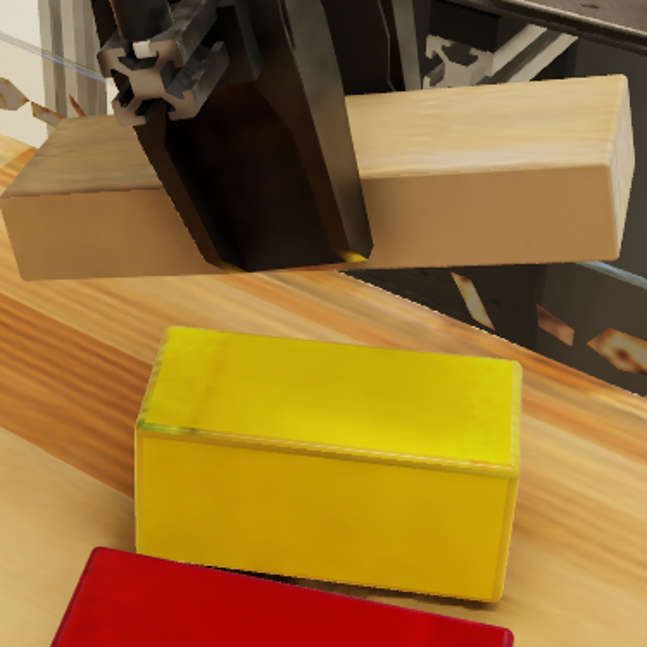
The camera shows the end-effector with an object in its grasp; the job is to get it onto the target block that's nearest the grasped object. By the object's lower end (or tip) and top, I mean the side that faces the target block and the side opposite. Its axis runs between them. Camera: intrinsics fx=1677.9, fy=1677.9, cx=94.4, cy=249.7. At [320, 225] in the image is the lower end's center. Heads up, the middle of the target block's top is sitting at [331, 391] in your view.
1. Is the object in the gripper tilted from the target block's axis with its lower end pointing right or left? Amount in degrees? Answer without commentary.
Right, 12 degrees
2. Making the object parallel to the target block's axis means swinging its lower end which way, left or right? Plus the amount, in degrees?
Left, 12 degrees
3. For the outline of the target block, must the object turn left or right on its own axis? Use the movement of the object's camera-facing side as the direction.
Right
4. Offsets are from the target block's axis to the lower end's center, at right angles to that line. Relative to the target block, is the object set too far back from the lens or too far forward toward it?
Too far back from the lens, 3 mm.
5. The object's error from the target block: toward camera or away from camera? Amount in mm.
Away from camera, 3 mm.
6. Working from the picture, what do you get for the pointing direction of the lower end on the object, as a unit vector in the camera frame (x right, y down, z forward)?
[0.23, 0.87, 0.44]
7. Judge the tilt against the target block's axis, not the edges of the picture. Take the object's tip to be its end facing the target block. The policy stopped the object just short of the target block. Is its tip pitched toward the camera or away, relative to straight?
Its tip is pitched toward the camera.
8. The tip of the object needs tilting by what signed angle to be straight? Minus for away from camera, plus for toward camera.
-7°
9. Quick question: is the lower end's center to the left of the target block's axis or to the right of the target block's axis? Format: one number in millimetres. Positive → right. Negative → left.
-3
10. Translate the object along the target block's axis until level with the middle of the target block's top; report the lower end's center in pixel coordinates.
[313, 379]
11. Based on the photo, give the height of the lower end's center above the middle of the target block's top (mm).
30 mm
